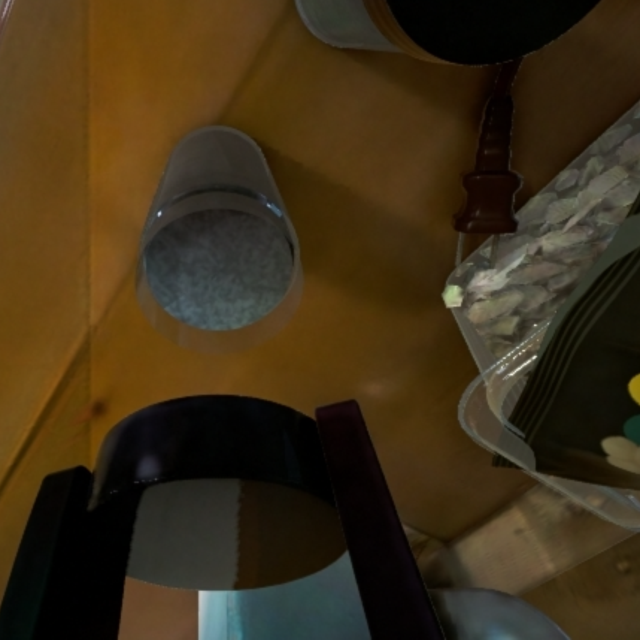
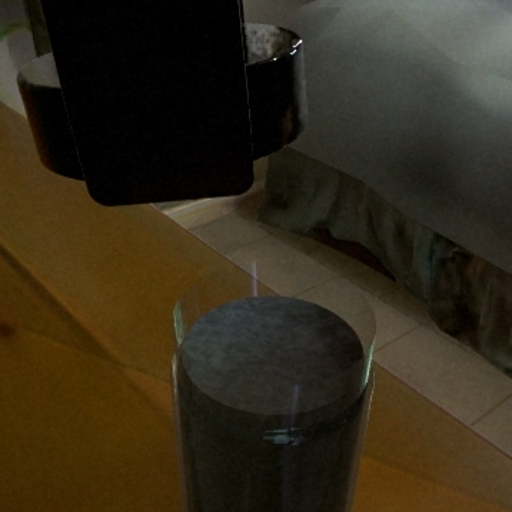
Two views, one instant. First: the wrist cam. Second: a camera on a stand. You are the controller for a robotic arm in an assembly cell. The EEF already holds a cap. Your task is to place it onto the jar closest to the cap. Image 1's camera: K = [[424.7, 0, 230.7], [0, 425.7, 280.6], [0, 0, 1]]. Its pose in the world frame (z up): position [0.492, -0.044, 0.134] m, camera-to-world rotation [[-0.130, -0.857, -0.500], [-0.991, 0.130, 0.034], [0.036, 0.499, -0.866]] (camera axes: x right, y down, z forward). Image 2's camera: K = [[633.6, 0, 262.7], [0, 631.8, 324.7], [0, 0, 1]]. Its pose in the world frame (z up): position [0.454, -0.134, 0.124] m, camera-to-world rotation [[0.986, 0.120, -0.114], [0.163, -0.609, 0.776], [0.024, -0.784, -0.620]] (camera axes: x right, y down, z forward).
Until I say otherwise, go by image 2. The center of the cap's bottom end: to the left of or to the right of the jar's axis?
Left
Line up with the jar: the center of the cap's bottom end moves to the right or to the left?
Right
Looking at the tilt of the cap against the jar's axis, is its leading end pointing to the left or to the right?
Right
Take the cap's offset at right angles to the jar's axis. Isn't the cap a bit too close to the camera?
No
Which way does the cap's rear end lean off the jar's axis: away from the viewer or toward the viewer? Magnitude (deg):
Away, 4.2 degrees
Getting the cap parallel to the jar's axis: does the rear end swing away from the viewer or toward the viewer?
Toward
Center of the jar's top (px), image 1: x=219, y=271
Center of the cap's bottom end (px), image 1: x=219, y=468
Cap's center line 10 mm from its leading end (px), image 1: x=218, y=525
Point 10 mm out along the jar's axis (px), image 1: x=220, y=292
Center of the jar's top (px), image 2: x=273, y=348
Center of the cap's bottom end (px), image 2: x=174, y=132
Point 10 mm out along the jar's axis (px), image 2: x=274, y=309
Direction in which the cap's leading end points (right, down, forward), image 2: [0.09, 0.82, 0.56]
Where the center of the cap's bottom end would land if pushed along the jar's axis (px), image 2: x=187, y=327
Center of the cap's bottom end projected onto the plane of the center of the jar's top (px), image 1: x=217, y=332
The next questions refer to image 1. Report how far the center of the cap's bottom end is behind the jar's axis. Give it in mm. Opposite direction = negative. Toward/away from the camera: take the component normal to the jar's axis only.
18.9
